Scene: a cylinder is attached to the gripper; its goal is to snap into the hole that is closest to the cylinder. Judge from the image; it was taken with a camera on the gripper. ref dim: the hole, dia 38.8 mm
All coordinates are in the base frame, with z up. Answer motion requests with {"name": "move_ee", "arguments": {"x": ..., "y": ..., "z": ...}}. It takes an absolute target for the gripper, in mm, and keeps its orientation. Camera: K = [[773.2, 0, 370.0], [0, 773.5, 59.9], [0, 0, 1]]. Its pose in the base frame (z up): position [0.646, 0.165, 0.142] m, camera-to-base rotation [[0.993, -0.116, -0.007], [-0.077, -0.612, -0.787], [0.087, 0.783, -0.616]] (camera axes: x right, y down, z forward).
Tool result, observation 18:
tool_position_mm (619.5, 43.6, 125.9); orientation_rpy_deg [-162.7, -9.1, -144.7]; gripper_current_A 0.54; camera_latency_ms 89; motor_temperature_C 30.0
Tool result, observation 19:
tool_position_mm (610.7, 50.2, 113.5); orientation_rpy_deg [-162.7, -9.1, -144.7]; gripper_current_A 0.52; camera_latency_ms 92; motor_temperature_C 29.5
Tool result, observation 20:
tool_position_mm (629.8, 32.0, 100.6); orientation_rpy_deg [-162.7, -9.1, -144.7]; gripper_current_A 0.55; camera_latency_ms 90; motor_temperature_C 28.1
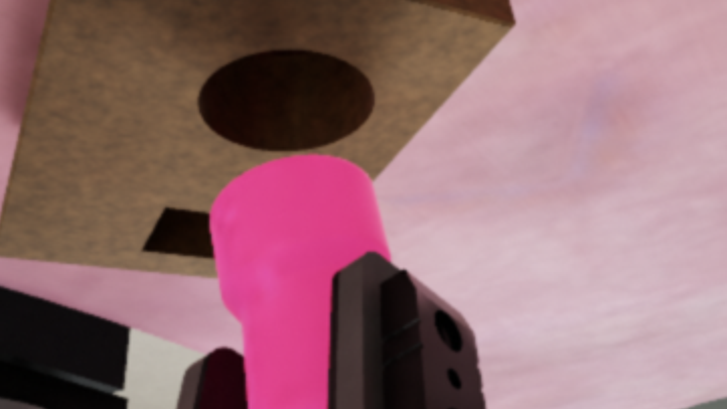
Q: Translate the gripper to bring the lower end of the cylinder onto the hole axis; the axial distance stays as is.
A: {"name": "move_ee", "arguments": {"x": 629.2, "y": 30.5, "z": 100.6}}
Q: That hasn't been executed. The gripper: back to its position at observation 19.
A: {"name": "move_ee", "arguments": {"x": 610.7, "y": 50.2, "z": 113.5}}
